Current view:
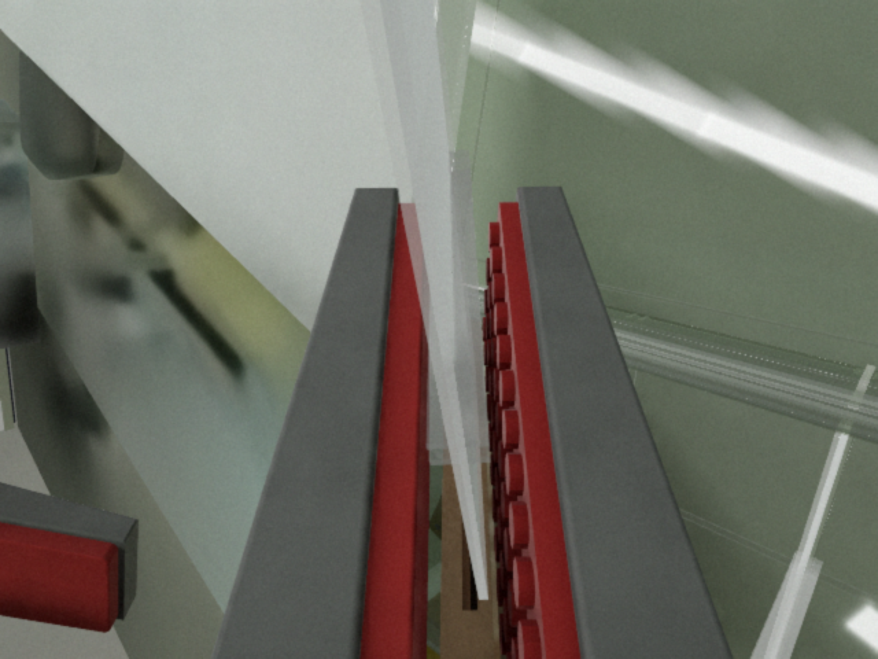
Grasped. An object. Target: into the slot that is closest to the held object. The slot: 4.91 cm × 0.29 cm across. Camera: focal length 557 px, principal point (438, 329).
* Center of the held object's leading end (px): (477, 472)
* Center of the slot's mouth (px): (467, 487)
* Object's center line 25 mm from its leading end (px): (469, 406)
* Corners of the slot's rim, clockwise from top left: (460, 392), (472, 392), (477, 610), (462, 610)
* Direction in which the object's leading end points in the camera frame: [0.11, 0.63, 0.77]
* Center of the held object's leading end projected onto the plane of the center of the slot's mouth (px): (480, 495)
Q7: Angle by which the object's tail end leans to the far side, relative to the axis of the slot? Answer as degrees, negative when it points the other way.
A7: 0
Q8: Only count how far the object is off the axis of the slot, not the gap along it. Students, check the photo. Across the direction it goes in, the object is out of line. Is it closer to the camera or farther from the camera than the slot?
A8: Closer
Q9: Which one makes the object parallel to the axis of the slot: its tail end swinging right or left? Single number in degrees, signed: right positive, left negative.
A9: -1
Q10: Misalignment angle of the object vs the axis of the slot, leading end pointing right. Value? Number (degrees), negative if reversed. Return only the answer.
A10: -1
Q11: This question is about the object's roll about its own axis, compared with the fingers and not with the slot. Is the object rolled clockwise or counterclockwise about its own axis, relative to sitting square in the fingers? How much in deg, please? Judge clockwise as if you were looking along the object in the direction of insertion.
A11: 1 deg counterclockwise
